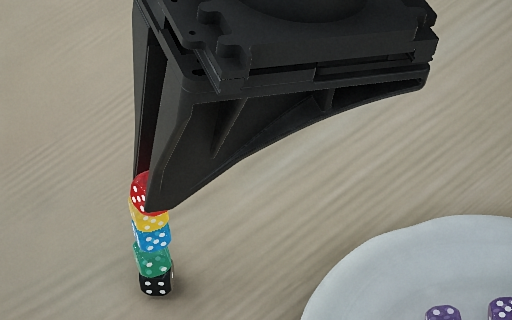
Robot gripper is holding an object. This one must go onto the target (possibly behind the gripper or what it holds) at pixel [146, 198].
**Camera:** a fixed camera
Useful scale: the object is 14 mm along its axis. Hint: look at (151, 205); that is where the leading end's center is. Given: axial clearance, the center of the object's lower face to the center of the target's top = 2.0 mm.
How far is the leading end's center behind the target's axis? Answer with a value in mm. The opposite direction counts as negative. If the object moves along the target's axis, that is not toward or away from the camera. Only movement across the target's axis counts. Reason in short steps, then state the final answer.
Leading end at (151, 205), target at (146, 198)
Gap along the axis ≈ 2.0 mm
Pushed straight on, it lands at (151, 208)
Its miss has a component of 11.2 px toward the viewer
Scale that way ≈ 1.78 px/mm
Offset = 11.2 / 1.78 = 6.3 mm
Answer: -6.3
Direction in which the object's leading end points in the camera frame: [-0.15, 0.75, 0.65]
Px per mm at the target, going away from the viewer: 1.8
